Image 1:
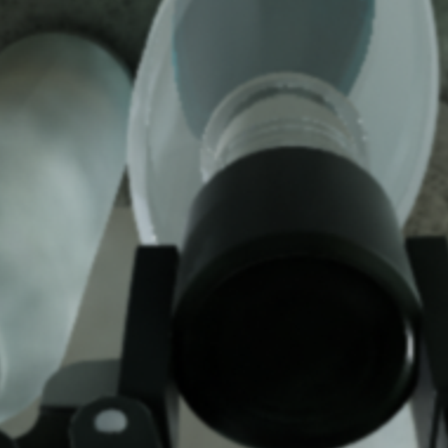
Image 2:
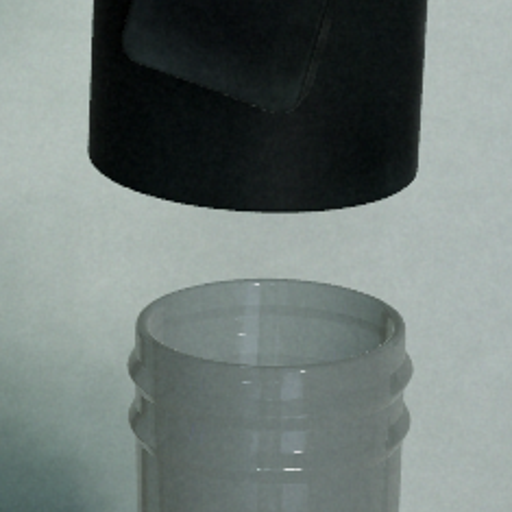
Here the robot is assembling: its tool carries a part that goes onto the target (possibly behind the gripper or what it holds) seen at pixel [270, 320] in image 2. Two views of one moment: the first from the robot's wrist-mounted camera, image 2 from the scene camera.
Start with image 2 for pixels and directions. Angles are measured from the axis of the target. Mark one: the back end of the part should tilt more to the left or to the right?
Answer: left

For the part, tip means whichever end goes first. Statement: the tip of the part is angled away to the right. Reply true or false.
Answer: false

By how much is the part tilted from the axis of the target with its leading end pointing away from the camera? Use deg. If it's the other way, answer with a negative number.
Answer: 1

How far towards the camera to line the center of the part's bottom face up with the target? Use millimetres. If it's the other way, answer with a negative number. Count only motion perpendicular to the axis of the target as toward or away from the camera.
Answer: -0.3

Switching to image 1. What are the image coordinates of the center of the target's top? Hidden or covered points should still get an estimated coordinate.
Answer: x=292, y=217

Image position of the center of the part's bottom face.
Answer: x=291, y=246

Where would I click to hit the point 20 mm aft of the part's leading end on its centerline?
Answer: x=294, y=295

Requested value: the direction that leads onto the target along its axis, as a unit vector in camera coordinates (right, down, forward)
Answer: [-0.05, -0.24, 0.97]

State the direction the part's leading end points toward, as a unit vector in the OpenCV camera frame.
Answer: [-0.05, -0.28, 0.96]

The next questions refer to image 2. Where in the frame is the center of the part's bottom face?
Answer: x=252, y=162

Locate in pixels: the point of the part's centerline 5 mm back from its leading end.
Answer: x=254, y=123

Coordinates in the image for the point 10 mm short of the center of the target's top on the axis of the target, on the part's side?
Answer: x=271, y=245

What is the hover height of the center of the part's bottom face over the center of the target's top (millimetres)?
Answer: 21.0

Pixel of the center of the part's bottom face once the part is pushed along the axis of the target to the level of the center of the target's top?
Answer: x=250, y=320

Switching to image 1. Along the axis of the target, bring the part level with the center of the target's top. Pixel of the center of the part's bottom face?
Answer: x=287, y=207

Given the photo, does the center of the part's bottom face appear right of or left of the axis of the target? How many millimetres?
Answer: 0.7 mm left

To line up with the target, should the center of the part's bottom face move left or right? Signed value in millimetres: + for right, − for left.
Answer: 0.7

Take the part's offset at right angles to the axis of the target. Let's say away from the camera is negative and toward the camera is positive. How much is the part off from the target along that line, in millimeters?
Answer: +2.4 mm

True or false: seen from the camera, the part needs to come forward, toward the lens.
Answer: False
